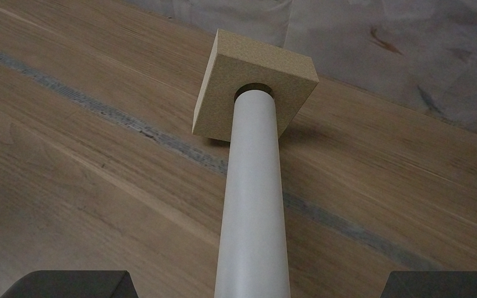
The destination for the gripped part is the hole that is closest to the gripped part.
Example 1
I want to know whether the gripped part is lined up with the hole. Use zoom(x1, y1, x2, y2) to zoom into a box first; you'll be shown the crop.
zoom(120, 40, 330, 250)
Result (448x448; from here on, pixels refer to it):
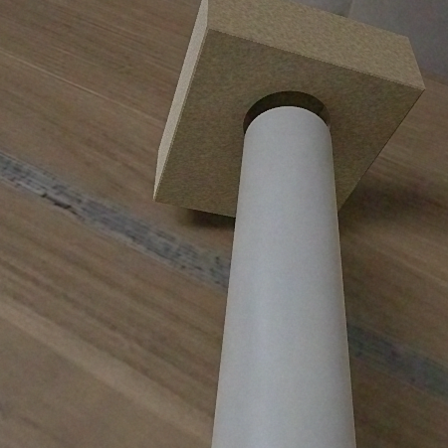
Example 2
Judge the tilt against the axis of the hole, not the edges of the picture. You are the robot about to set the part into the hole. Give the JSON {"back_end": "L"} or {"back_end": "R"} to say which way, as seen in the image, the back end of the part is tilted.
{"back_end": "L"}
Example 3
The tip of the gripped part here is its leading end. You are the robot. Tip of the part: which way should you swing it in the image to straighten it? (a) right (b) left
b
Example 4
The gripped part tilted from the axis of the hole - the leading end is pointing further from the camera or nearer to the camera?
further
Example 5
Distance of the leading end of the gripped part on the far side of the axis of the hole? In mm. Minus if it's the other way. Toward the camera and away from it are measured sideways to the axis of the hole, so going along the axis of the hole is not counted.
0
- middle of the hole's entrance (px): [286, 126]
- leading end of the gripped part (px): [287, 141]
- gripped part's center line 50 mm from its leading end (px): [286, 212]
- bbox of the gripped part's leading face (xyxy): [244, 104, 330, 175]
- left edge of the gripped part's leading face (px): [245, 144]
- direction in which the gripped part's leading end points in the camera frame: [0.05, -0.71, 0.71]
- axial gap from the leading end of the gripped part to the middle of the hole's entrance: 11 mm
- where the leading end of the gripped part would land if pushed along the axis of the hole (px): [286, 126]
